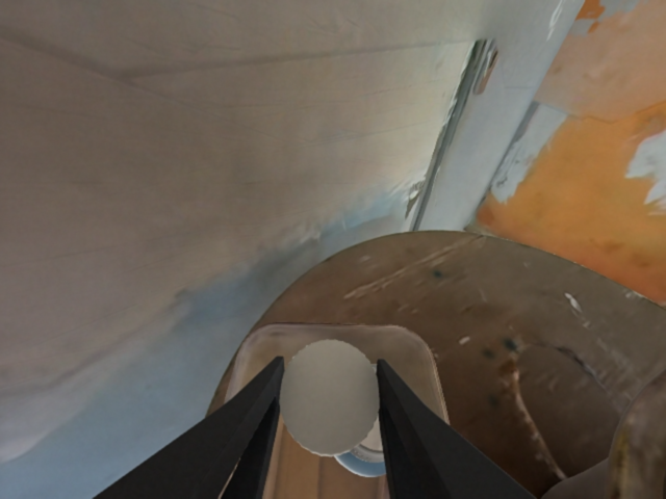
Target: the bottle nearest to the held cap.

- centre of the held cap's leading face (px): [329, 396]
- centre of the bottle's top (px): [376, 404]
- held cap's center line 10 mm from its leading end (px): [329, 390]
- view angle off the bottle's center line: 13 degrees
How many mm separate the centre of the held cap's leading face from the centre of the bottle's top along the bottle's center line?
Unclear from nearly end-on: about 0 to 7 mm. A side view would help.
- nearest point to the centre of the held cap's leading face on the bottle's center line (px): [376, 403]
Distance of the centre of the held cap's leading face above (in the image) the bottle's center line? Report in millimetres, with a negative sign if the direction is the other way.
+2.8
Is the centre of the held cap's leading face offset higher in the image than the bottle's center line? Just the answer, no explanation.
yes
